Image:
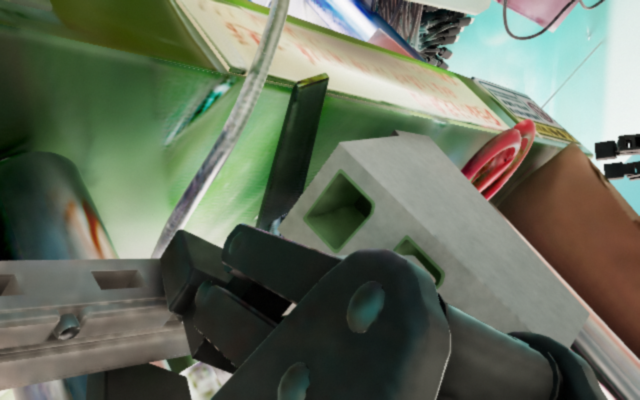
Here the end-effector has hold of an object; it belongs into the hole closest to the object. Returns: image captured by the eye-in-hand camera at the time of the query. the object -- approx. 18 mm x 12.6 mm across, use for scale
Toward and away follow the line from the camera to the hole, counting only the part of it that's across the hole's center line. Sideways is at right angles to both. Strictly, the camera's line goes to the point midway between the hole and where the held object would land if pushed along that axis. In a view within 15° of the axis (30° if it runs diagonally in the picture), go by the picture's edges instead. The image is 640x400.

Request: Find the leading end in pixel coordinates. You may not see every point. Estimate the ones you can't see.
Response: [408, 285]

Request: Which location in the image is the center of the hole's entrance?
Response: [404, 280]

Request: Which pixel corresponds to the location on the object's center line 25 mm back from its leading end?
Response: [371, 289]

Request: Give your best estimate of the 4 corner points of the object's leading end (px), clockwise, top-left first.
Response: [414, 253], [438, 280], [403, 318], [380, 291]

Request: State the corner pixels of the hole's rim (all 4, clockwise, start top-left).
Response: [406, 238], [445, 277], [402, 321], [367, 284]

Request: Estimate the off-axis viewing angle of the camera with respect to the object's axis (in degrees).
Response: 26

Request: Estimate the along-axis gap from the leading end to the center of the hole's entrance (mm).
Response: 8.6

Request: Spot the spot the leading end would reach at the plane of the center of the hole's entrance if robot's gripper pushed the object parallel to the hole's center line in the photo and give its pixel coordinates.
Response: [418, 279]

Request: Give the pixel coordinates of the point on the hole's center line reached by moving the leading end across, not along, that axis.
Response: [393, 286]

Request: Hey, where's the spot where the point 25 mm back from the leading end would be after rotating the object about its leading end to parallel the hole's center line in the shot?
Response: [374, 306]

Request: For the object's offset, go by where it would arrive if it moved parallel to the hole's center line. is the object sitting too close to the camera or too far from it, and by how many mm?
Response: too close to the camera, 4.9 mm

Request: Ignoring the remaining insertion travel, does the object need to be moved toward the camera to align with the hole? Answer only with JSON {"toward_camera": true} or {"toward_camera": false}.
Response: {"toward_camera": false}

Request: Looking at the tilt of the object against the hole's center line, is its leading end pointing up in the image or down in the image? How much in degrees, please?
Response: 11° down

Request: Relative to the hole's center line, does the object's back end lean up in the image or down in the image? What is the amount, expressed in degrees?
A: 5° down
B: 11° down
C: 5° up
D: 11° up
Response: D

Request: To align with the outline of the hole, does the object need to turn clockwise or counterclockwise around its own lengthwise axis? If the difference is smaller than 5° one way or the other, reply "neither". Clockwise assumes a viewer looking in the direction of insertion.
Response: neither
